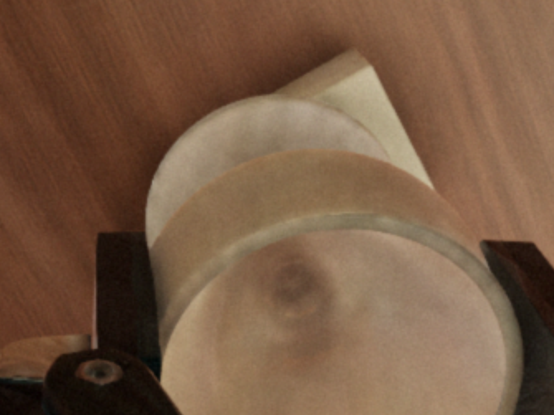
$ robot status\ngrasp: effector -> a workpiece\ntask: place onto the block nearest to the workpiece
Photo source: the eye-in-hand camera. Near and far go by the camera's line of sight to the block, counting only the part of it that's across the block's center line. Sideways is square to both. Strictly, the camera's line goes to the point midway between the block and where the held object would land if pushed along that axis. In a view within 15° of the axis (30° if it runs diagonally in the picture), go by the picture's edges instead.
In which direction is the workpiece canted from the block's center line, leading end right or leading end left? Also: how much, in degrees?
2° right

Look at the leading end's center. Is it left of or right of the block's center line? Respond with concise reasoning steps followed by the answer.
Leading end at (270, 213), block at (330, 182)
Gap along the axis ≈ 3.6 mm
Pushed straight on, it lands at (267, 206)
Its miss has a component of 66.5 px left
Scale that way ≈ 6.11 px/mm
Offset = 66.5 / 6.11 = 10.9 mm
Answer: Left

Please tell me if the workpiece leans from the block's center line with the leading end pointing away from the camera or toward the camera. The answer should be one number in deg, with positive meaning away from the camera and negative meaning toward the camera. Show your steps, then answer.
Leading end at (270, 213)
50 mm back along its center line: (321, 359)
If it were straight, that would be at (326, 342)
The difference has a component of 13.3 px away from the camera
At about 6.97 px/mm, that's 13.3 / 6.97 = 1.9 mm
Its rear end leans asin(1.9 / 50) = 2° that way, so its leading end points toward the camera
Answer: -2

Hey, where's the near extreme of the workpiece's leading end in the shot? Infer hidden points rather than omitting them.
(213, 108)

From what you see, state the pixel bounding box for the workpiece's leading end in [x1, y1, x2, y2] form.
[145, 92, 397, 324]

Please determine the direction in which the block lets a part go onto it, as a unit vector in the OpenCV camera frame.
[0.03, -0.40, 0.91]

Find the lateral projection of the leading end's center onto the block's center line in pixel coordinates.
(334, 189)
